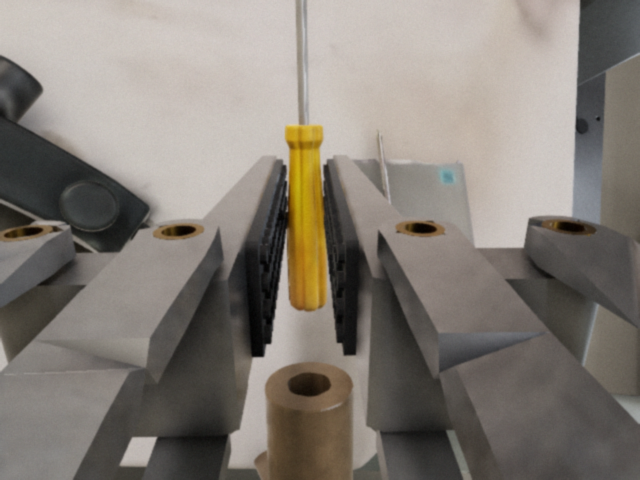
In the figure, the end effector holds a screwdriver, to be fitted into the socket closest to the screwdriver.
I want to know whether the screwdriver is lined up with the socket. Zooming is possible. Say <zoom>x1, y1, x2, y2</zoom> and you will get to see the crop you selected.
<zoom>160, 170, 440, 450</zoom>
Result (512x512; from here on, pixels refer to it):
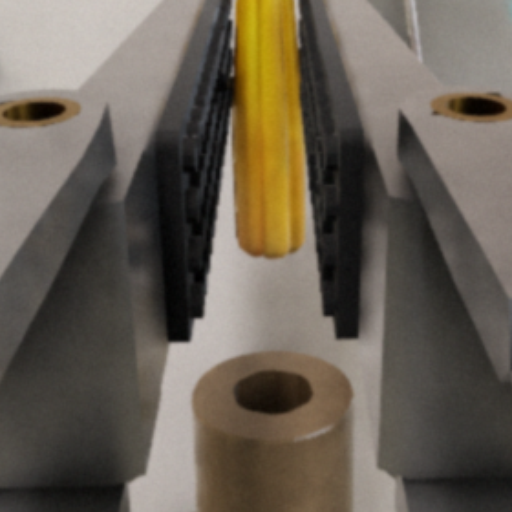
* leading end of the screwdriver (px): (270, 248)
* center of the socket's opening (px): (272, 391)
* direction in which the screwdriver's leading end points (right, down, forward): [0.01, 0.95, 0.32]
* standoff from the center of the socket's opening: 28.8 mm
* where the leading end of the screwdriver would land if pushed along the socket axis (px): (273, 390)
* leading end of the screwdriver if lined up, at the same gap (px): (270, 248)
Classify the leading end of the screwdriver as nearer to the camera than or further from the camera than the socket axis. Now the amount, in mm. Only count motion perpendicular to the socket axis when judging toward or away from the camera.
0.2 mm further
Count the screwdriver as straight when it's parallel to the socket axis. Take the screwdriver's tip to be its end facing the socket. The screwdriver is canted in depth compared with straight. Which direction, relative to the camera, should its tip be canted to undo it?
Toward the camera
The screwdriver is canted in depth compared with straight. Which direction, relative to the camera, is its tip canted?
Away from the camera
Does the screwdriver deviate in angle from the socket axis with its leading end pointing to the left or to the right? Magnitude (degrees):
0°
